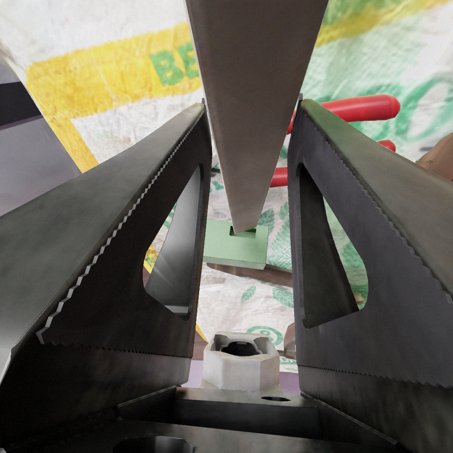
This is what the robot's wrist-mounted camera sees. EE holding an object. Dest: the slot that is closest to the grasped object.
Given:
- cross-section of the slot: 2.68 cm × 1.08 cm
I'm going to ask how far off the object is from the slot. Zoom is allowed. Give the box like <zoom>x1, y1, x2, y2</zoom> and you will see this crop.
<zoom>210, 180, 310, 280</zoom>
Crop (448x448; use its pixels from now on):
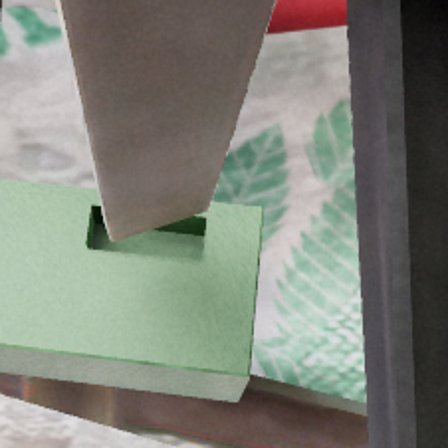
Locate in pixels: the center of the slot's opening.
(146, 232)
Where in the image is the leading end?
(157, 216)
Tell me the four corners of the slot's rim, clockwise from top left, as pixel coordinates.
(91, 204), (207, 217), (202, 262), (85, 248)
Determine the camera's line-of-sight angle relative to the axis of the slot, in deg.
18°
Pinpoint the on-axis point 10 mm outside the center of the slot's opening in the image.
(146, 218)
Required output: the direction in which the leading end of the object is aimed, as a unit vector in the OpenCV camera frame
[0.07, 0.22, 0.97]
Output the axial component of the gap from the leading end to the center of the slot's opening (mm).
31.7 mm
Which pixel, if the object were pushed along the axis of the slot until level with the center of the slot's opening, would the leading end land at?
(155, 262)
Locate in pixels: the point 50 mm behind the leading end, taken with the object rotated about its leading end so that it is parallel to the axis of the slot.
(160, 108)
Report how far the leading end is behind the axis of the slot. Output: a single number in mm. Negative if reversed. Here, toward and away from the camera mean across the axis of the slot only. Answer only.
-7.1
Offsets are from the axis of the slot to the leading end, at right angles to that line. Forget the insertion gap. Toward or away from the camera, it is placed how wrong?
Too much toward the camera
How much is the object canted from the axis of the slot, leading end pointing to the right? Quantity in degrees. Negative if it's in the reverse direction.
0
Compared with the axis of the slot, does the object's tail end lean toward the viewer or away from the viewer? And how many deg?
Toward, 7°
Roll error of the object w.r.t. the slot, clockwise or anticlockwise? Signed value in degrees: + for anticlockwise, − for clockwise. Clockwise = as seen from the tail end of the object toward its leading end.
+25
